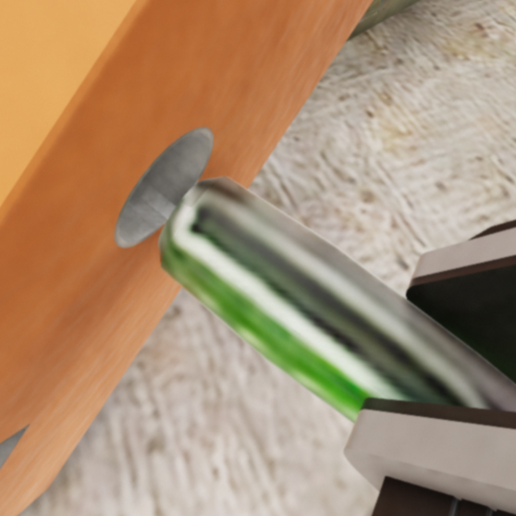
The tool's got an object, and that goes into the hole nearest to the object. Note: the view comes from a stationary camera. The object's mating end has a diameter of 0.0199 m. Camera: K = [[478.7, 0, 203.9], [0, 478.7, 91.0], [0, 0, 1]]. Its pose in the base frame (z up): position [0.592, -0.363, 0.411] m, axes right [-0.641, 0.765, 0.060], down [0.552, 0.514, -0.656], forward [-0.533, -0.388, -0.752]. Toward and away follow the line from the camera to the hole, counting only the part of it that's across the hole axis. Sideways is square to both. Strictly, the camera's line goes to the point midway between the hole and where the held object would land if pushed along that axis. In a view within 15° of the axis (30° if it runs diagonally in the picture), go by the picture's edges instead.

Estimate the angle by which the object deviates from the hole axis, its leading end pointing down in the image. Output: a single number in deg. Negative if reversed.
3
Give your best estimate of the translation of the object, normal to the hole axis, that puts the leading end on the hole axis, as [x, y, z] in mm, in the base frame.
[-0.3, 0.0, 4.0]
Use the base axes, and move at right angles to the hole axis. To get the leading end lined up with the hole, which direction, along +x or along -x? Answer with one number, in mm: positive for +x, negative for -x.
0
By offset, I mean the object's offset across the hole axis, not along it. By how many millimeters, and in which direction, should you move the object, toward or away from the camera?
4 mm toward the camera
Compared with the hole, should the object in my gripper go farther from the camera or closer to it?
It should go closer to the camera.
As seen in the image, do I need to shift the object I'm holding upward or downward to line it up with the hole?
upward
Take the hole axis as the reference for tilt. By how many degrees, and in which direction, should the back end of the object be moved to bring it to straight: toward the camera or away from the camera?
4°, toward the camera
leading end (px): (182, 212)
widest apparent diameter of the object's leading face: 96 px
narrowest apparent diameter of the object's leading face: 21 px
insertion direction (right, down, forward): [-0.77, -0.51, 0.39]
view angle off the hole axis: 70 degrees
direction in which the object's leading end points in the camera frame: [-0.80, -0.50, 0.32]
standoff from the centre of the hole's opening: 4 mm
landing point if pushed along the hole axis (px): (166, 199)
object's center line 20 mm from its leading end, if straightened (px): (274, 287)
